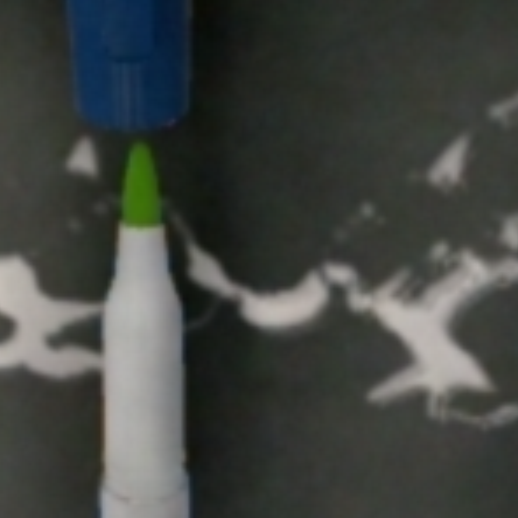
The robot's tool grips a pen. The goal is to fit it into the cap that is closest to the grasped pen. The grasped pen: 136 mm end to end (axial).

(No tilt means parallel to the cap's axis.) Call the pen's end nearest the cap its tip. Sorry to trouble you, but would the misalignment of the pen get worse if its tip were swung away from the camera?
Yes

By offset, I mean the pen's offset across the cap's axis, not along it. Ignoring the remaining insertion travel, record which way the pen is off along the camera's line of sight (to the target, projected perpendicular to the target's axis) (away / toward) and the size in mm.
Toward, 6.3 mm

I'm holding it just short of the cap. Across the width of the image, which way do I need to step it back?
To the left.

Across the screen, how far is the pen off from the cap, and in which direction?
0.6 mm to the right
